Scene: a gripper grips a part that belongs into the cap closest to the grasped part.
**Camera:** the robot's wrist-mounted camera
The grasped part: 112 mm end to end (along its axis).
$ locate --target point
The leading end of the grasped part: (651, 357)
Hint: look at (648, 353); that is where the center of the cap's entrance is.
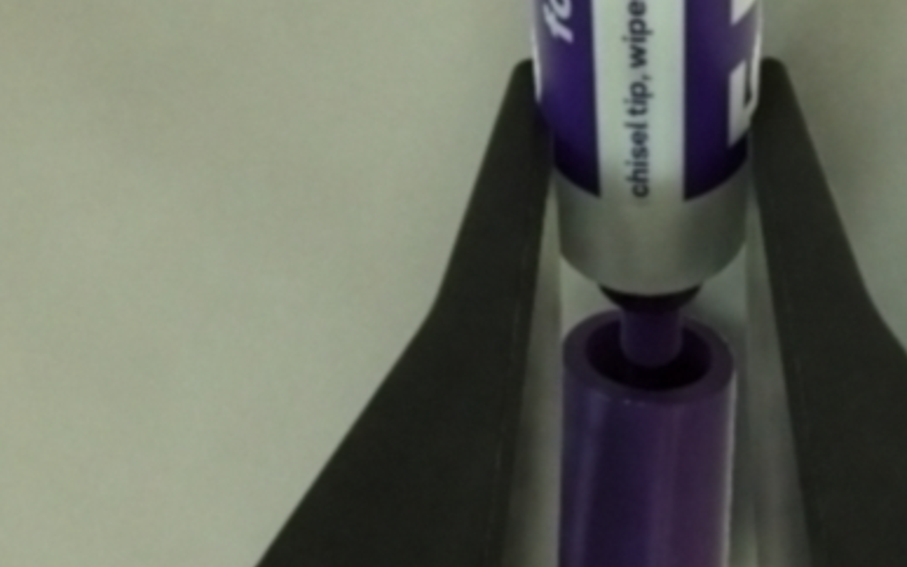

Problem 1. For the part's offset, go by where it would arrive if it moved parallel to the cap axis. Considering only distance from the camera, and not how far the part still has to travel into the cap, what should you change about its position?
Move it farther from the camera

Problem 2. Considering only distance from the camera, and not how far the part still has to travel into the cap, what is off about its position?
It is too close to the camera

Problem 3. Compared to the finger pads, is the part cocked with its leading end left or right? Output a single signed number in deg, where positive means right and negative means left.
0

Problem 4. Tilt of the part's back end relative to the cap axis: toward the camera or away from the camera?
Toward

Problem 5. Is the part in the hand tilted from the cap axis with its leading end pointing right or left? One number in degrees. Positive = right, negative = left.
4

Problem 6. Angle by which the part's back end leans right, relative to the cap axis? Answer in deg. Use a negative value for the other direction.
-4
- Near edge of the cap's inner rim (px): (644, 390)
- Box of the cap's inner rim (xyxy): [584, 317, 712, 390]
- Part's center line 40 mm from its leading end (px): (646, 33)
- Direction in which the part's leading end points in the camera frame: [-0.04, 0.58, 0.82]
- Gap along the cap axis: 1.2 mm
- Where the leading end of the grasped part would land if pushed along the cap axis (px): (650, 368)
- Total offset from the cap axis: 2.3 mm
